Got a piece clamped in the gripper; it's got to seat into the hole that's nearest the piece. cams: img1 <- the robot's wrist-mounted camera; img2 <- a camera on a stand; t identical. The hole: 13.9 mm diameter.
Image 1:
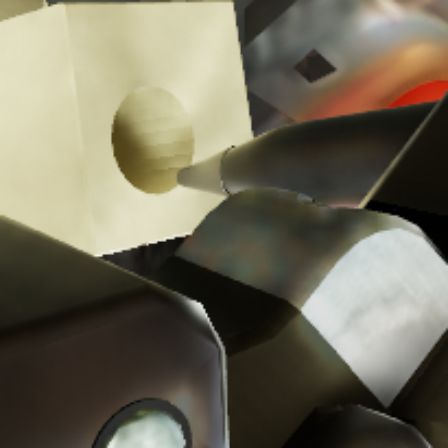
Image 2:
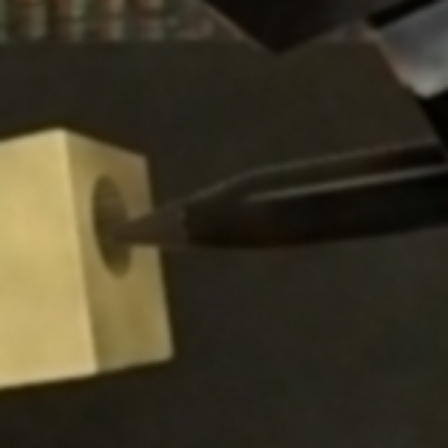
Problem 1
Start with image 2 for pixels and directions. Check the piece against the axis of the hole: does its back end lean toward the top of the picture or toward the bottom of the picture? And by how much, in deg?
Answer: 0°
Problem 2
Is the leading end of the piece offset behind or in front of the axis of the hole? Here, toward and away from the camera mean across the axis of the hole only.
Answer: in front
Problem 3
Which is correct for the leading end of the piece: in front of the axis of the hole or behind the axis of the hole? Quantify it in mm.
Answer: 5.5 mm in front
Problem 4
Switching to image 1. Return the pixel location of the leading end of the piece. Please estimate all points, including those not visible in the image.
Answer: x=182, y=178
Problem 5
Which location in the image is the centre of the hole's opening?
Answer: x=154, y=139
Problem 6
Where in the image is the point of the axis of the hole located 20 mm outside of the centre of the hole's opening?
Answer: x=268, y=122
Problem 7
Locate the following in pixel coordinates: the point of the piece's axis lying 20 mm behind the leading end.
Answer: x=301, y=166
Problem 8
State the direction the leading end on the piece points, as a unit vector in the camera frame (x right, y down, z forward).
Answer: [-0.73, 0.17, 0.66]
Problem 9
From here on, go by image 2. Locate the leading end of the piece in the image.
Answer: x=115, y=236
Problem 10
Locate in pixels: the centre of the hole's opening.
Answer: x=112, y=226
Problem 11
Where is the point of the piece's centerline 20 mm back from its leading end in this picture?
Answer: x=269, y=210
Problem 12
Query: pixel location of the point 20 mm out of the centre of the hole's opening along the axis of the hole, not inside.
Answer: x=259, y=200
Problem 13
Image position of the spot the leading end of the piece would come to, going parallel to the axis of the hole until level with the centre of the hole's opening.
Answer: x=99, y=239
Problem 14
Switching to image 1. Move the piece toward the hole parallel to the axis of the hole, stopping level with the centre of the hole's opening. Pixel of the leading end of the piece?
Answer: x=170, y=179
